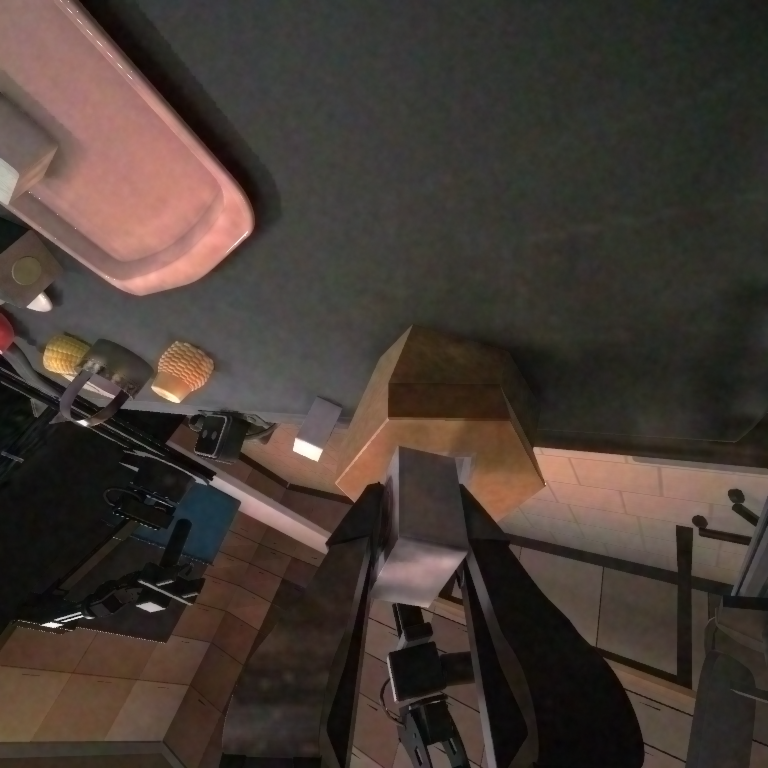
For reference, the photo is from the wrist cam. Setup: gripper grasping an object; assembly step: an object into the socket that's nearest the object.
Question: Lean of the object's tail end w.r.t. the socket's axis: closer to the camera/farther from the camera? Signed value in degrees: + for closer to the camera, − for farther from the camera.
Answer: 3.0
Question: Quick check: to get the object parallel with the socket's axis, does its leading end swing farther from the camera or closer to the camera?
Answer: closer
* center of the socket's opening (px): (440, 485)
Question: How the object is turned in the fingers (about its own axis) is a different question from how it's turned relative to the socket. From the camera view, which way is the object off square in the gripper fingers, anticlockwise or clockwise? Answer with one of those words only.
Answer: clockwise
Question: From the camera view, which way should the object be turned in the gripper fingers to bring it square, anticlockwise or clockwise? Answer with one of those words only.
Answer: anticlockwise
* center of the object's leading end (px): (410, 482)
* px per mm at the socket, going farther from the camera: 1.4
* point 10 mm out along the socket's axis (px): (442, 505)
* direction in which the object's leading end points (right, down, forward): [0.03, -0.58, 0.81]
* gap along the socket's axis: 15 mm
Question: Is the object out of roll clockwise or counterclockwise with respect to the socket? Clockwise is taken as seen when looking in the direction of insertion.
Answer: clockwise
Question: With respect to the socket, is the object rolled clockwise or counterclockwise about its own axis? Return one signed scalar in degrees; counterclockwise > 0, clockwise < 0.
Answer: -15.5
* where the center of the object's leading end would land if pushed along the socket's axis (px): (409, 451)
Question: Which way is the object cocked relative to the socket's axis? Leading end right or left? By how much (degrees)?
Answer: 0.2° right
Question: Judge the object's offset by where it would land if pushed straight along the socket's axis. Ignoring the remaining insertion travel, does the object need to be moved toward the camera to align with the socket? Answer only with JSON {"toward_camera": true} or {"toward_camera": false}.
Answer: {"toward_camera": false}
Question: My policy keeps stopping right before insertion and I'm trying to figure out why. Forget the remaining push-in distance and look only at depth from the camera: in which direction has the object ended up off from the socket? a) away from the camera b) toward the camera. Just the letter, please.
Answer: b
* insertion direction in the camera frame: [0.02, -0.62, 0.78]
